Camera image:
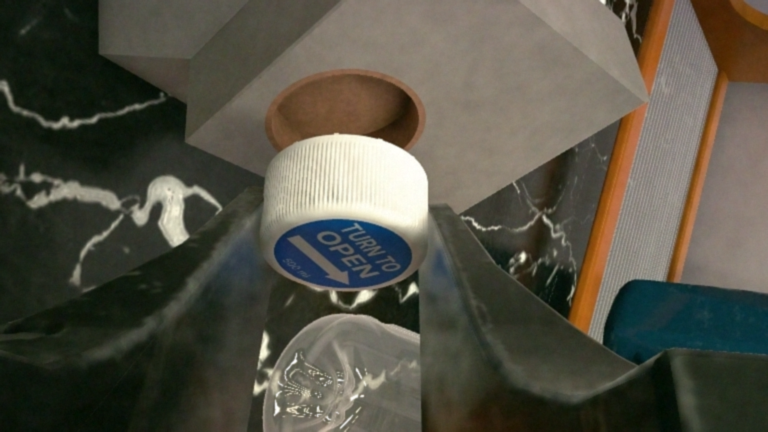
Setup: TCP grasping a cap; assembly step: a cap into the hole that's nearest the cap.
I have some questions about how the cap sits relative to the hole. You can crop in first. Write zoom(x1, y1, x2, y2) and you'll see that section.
zoom(170, 0, 550, 380)
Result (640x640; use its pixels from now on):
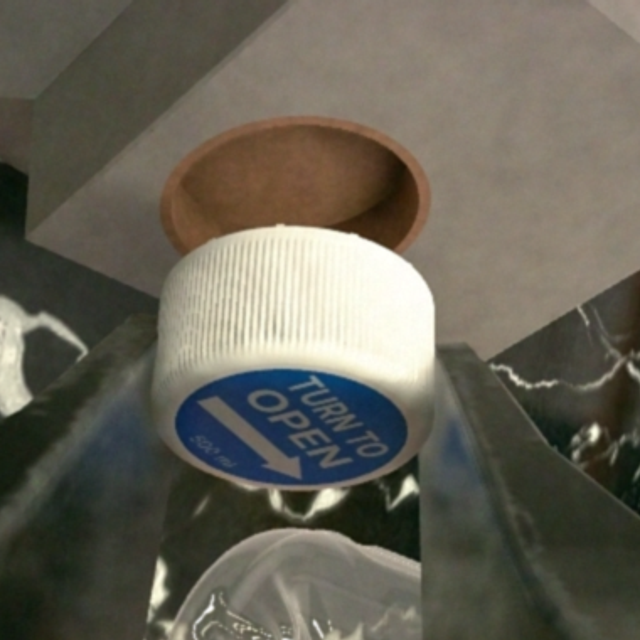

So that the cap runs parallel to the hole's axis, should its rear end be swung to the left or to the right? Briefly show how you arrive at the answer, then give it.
Leading end at (297, 309)
10 mm back along its center line: (293, 385)
If it were straight, that would be at (303, 384)
The difference has a component of 9.2 px to the left
At about 9.31 px/mm, that's 9.2 / 9.31 = 1.0 mm
Its rear end leans asin(1.0 / 10) = 6° that way, so its leading end points to the right
Final answer: Right

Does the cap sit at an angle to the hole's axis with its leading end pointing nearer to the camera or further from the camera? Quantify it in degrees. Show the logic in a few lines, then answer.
If it were straight, the cap would be seen about 54° from end-on
It's seen about 55° from end-on
Its rear end leans 55 - 54 = 1° further from the camera, so its leading end points nearer to the camera
Final answer: 1 degree nearer

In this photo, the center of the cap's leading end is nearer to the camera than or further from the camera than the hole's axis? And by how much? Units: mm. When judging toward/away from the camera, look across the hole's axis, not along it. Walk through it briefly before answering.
Leading end at (297, 309), hole at (296, 211)
Gap along the axis ≈ 21.9 mm
Pushed straight in, it lands at (287, 161)
Its miss has a component of 50.3 px nearer to the camera
Scale that way ≈ 5.33 px/mm
Offset = 50.3 / 5.33 = 9.4 mm
Final answer: 9.4 mm nearer

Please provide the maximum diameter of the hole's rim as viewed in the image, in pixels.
248

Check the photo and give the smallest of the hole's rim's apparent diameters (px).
160

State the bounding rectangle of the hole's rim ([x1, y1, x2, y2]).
[172, 125, 419, 284]

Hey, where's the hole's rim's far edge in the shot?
(301, 284)

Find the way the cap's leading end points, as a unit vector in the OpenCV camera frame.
[0.02, -0.84, 0.54]
